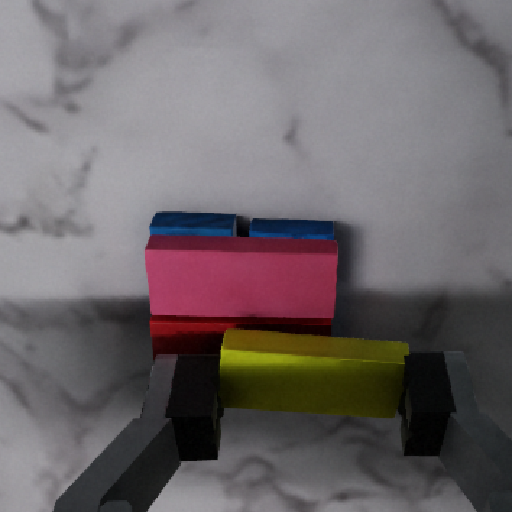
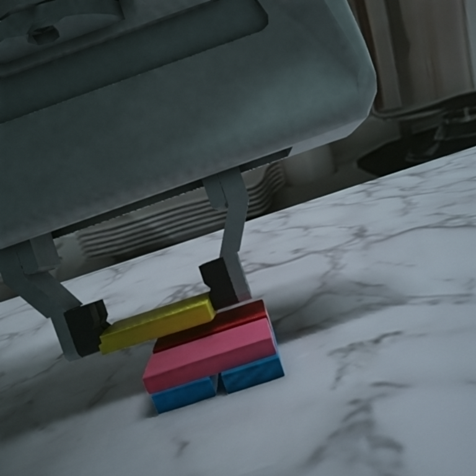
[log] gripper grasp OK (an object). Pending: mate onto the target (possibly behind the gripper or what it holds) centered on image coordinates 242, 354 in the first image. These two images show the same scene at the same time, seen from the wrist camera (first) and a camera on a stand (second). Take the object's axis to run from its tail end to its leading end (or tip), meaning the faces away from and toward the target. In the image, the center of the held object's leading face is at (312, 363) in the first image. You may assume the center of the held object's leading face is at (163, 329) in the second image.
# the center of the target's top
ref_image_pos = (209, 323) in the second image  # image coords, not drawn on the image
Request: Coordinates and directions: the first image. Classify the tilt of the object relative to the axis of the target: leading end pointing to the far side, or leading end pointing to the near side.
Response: Near side

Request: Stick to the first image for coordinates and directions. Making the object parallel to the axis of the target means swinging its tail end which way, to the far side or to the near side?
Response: Near side

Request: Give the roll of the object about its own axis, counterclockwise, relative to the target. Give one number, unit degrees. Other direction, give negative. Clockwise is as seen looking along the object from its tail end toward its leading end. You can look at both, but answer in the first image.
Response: -6.3

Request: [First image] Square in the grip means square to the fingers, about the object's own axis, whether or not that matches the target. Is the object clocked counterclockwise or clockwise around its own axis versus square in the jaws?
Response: Clockwise

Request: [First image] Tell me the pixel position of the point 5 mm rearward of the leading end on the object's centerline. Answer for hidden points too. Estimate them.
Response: (312, 380)

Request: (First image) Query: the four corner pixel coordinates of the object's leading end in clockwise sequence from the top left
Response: (224, 326), (408, 341), (391, 395), (219, 383)

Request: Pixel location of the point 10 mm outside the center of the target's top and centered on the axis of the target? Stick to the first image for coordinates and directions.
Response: (237, 386)

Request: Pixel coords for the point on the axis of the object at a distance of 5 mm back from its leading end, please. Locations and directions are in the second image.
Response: (158, 317)

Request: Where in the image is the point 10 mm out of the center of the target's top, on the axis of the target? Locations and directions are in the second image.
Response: (201, 298)

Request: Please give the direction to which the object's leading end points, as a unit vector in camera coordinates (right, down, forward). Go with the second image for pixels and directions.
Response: [0.33, 0.94, 0.09]

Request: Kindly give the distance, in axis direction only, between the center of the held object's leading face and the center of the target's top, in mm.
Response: 3

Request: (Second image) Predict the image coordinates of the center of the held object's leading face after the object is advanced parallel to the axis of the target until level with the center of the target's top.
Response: (166, 337)

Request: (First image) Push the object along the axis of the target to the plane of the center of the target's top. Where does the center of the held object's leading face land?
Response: (312, 353)

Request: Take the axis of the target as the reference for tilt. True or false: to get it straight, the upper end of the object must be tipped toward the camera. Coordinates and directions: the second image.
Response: True
